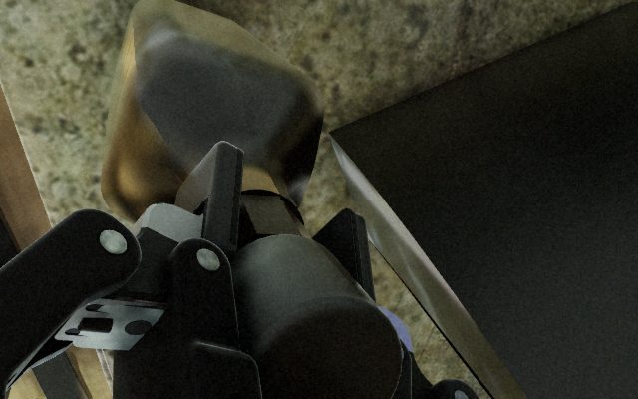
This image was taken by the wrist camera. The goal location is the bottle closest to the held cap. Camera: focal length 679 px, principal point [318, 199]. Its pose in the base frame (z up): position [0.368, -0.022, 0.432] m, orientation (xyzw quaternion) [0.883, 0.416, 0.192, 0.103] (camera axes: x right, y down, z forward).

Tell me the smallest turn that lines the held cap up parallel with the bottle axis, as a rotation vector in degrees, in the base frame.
[4, -1, 0]

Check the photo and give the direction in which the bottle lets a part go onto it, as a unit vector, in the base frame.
[0.00, 0.00, -1.00]

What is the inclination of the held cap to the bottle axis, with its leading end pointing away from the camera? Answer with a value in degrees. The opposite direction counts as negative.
0.1

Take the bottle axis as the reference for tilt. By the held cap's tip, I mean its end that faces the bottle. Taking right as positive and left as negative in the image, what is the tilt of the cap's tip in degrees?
-4.2°

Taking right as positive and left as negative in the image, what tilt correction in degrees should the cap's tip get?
4.2°

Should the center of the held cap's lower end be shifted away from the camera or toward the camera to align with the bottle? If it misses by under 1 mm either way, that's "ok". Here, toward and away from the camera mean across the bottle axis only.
toward

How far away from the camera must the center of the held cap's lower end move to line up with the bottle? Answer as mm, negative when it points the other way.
-2.5

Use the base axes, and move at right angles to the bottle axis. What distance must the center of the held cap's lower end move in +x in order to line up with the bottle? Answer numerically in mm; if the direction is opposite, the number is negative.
-2.2
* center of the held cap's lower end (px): [276, 297]
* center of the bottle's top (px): [273, 283]
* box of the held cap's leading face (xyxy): [206, 232, 342, 359]
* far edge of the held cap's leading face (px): [299, 351]
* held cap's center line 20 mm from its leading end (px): [303, 343]
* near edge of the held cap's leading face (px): [251, 239]
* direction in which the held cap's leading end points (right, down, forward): [-0.32, -0.31, 0.89]
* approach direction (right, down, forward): [-0.25, -0.34, 0.90]
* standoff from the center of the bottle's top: 1.9 mm
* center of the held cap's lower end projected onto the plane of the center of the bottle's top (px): [274, 293]
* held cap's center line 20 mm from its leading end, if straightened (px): [297, 346]
